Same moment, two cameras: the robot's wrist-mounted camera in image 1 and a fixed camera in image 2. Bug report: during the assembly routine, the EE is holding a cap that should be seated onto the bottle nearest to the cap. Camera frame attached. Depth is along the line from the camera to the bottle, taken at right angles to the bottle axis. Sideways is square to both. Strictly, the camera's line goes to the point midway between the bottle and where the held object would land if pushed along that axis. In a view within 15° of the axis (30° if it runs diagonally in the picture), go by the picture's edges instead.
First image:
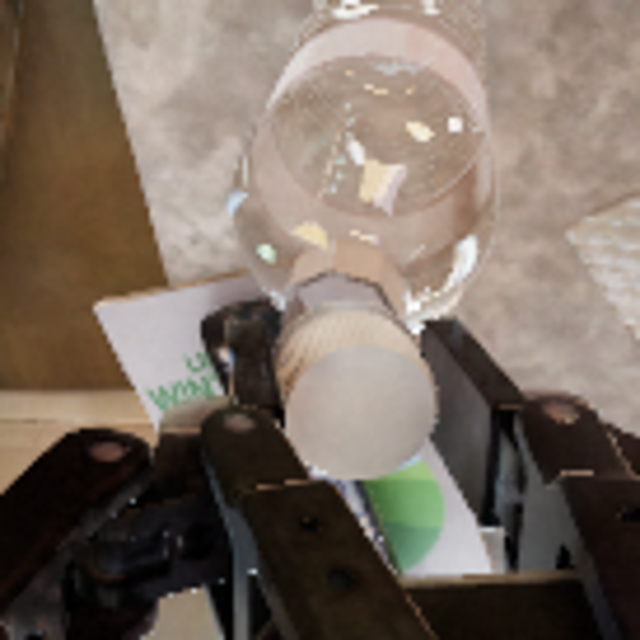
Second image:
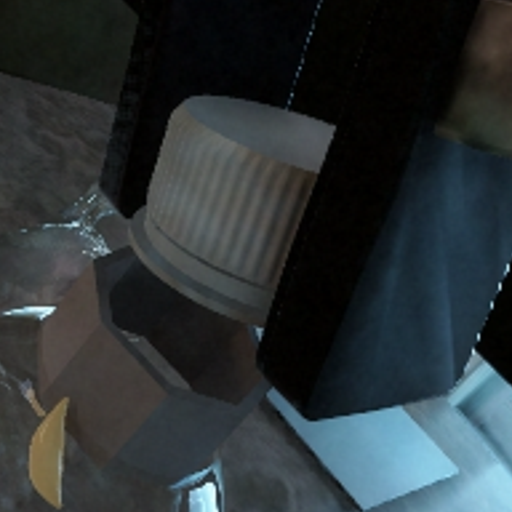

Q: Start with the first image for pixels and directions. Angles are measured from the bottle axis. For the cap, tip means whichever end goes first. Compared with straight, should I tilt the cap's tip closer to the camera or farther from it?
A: Closer to the camera.

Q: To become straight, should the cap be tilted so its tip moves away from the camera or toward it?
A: It should be tilted so its tip moves toward the camera.

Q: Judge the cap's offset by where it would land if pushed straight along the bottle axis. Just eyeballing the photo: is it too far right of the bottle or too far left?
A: It's too far right.

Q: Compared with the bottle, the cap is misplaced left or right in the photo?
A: Right

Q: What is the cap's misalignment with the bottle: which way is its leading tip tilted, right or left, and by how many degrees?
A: Left, 14.2 degrees

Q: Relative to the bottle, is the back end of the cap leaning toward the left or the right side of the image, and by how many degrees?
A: Toward the right side, 14.2 degrees

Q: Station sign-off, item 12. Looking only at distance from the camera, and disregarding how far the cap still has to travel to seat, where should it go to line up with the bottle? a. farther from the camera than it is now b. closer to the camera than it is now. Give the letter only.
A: b

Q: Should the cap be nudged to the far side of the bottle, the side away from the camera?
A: No

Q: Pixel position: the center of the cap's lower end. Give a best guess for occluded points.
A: (344, 373)

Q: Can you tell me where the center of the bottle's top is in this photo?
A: (338, 321)

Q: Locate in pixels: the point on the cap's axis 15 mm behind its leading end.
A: (359, 412)

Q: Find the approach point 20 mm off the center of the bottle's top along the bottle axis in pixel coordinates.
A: (326, 387)

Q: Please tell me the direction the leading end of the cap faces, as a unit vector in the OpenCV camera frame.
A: [-0.04, -0.30, 0.95]

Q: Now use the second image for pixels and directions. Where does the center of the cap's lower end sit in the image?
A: (259, 265)

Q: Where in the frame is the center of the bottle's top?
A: (185, 322)

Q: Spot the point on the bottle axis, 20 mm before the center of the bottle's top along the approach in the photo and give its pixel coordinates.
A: (299, 189)

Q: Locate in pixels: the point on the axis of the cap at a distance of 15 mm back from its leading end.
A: (301, 142)

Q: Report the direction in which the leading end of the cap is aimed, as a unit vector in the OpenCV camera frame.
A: [-0.29, 0.92, 0.25]

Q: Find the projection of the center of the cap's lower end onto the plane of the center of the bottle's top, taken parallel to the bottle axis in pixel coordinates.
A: (217, 314)

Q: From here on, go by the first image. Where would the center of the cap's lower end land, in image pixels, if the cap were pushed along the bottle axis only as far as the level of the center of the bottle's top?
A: (349, 347)

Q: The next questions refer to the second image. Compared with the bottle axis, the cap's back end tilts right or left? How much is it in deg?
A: Left, 20.4 degrees

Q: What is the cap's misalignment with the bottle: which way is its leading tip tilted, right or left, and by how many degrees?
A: Right, 20.4 degrees

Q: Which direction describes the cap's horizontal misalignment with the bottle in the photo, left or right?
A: Right

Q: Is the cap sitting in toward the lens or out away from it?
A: out

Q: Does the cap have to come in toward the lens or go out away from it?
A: in
